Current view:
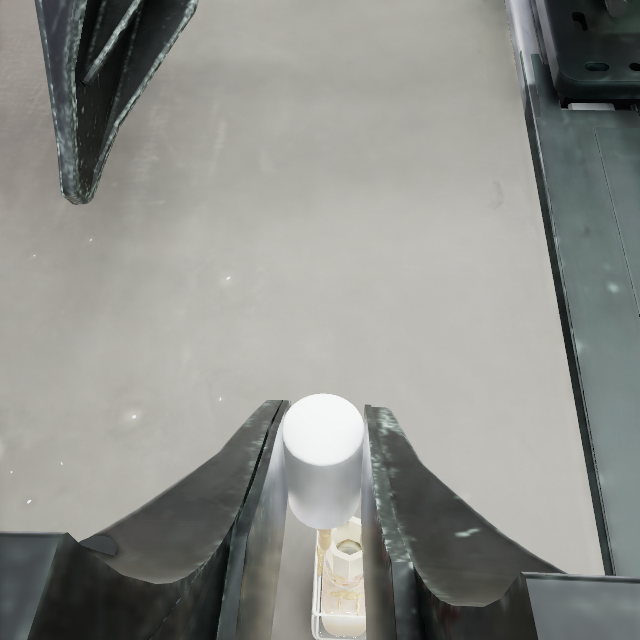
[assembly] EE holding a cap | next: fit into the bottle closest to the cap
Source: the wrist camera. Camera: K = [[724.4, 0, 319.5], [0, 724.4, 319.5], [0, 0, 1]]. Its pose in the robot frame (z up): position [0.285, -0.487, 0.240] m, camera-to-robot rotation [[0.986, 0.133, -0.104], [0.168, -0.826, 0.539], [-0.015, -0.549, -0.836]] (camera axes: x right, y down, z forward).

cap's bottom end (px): [325, 545]
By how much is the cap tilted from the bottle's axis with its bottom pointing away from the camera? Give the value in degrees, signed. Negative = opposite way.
-6
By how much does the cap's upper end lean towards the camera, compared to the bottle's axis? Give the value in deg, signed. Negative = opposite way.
-6
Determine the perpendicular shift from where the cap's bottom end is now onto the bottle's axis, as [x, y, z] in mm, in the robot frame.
[5.4, 3.1, 0.0]
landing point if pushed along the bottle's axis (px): [325, 546]
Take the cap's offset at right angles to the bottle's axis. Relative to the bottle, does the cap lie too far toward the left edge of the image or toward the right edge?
It lies too far toward the left edge.
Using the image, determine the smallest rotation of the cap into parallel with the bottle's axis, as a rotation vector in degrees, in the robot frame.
[6, 1, 0]
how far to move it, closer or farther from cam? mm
farther, 2.4 mm
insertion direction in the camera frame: [0.01, 0.55, 0.84]
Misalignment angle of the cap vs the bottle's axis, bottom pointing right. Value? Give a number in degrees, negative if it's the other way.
0
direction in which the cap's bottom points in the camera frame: [0.01, 0.63, 0.78]
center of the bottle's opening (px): [349, 537]
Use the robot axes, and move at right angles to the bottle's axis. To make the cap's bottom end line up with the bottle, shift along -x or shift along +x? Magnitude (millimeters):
5.4 mm +x
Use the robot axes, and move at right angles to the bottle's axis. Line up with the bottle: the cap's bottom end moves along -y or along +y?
+y
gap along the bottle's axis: 1.3 mm
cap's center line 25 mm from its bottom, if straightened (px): [324, 511]
